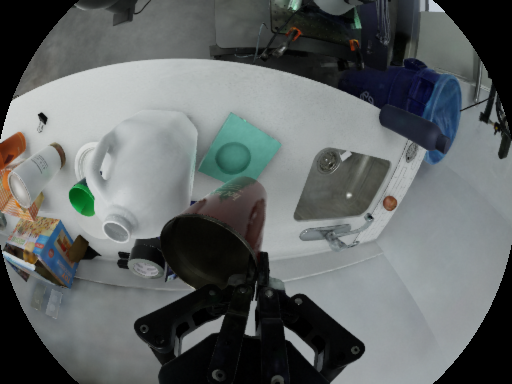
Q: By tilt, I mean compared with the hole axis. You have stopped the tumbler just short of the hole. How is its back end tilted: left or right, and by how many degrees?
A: Left, 19°

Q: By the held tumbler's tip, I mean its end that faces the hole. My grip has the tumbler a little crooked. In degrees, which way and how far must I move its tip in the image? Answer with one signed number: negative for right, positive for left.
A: 19°

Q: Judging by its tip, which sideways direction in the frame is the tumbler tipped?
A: Right

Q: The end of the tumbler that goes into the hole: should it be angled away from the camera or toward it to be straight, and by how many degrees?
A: Toward the camera, 21°
